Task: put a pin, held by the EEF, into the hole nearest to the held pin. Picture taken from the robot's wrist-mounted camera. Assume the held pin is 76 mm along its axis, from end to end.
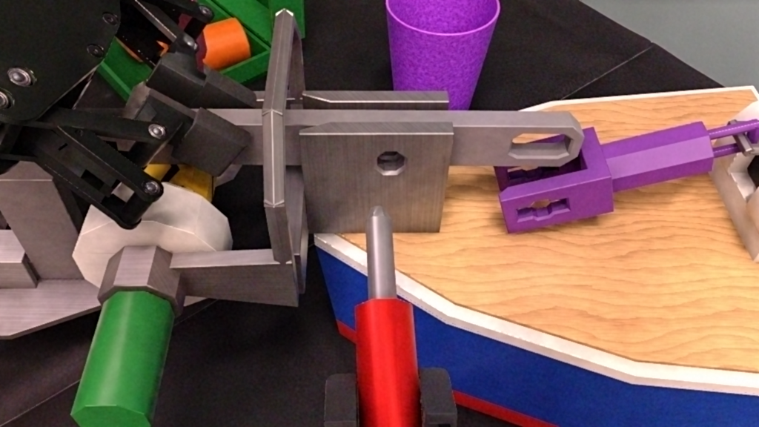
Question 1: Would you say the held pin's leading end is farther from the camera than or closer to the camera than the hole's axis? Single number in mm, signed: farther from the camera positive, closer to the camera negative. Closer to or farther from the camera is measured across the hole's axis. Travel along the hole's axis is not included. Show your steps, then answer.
Leading end at (377, 208), hole at (391, 163)
Gap along the axis ≈ 22.7 mm
Pushed straight in, it lands at (376, 157)
Its miss has a component of 6.6 px closer to the camera
Scale that way ≈ 2.12 px/mm
Offset = 6.6 / 2.12 = 3.1 mm
Answer: -3.1
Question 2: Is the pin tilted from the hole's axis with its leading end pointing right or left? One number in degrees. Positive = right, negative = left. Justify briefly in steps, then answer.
Leading end at (377, 208)
50 mm back along its center line: (386, 366)
If it were straight, that would be at (381, 354)
The difference has a component of 4.7 px right
At about 3.77 px/mm, that's 4.7 / 3.77 = 1.2 mm
Its back end leans asin(1.2 / 50) = 1° that way, so its leading end points left
Answer: -1
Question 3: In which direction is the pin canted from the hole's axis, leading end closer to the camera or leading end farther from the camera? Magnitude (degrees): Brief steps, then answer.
If it were straight, the pin would be seen about 49° from end-on
It's seen about 59° from end-on
Its back end leans 59 - 49 = 10° farther from the camera, so its leading end points closer to the camera
Answer: 10 deg closer
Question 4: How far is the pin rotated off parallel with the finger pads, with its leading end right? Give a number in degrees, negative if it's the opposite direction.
-1
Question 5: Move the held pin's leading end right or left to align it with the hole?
right
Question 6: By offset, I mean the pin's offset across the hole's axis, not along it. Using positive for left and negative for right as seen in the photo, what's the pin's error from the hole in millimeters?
+4.8 mm
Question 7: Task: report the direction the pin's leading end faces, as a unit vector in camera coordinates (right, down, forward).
[-0.05, -0.86, 0.51]
